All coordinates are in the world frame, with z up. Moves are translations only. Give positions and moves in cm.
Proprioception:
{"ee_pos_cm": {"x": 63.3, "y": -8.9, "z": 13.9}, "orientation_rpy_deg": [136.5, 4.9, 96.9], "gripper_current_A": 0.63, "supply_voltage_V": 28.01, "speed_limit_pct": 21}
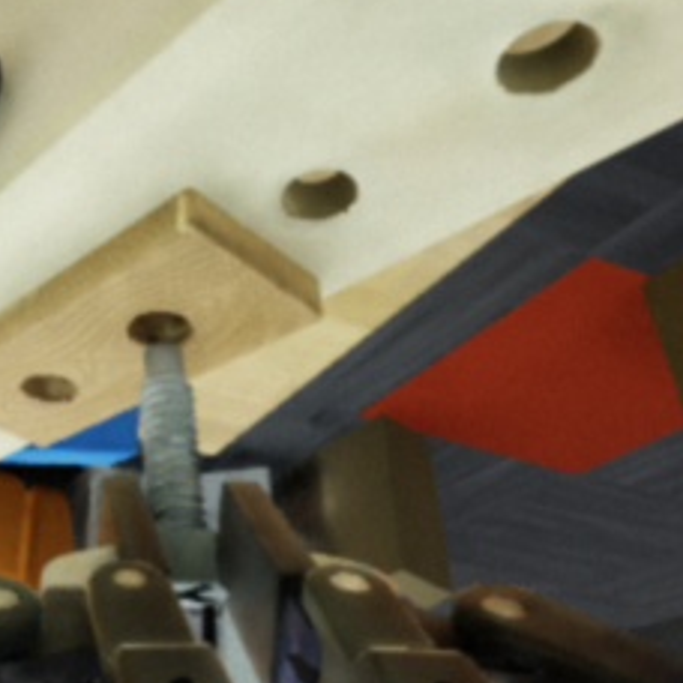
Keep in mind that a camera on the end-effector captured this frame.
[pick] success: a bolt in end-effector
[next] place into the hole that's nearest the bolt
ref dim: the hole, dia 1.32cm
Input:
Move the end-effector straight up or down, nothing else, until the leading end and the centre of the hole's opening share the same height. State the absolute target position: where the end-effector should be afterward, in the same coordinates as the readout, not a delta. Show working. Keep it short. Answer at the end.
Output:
Now at {"x": 63.3, "y": -8.9, "z": 13.9}
Move by {"x": 0.0, "y": 0.0, "z": -0.2}
x: 63.3 + 0.0 = 63.3
y: -8.9 + 0.0 = -8.9
z: 13.9 - 0.2 = 13.7
Answer: {"x": 63.3, "y": -8.9, "z": 13.7}
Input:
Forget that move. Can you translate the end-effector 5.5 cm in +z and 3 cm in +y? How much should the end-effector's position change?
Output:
{"x": 0.0, "y": 3.0, "z": 5.5}
